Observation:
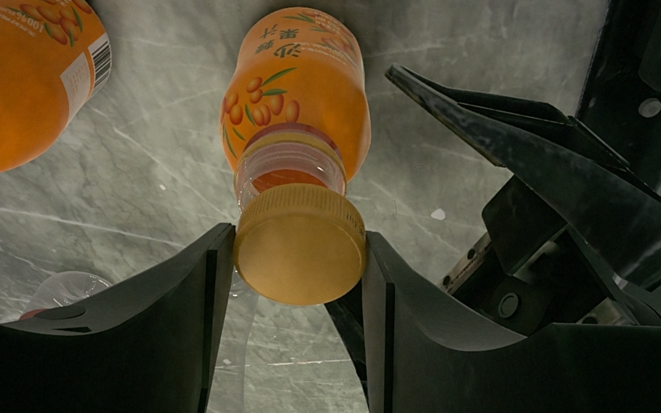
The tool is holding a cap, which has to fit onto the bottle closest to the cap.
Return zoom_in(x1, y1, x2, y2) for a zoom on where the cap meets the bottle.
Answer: zoom_in(200, 130, 400, 330)
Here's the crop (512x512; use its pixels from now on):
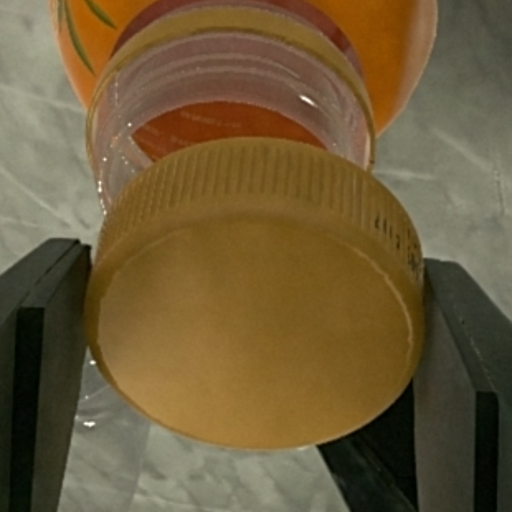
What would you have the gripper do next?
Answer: Swing the cap's rear end 2.3° away from the camera, pivoting on its leading end. Move the cap 5 mm left. Then guide it straight on.
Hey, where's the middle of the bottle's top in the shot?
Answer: (226, 198)
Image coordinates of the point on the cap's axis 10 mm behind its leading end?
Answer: (255, 325)
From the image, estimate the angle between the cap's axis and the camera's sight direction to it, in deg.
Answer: 41.2
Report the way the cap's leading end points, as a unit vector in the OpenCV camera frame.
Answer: [0.02, -0.61, 0.79]
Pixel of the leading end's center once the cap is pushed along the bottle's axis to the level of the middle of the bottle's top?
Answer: (264, 198)
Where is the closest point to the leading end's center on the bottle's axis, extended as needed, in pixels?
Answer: (220, 269)
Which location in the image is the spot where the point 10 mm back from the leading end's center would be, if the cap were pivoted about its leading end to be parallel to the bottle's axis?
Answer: (257, 328)
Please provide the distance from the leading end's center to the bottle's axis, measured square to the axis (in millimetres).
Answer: 5
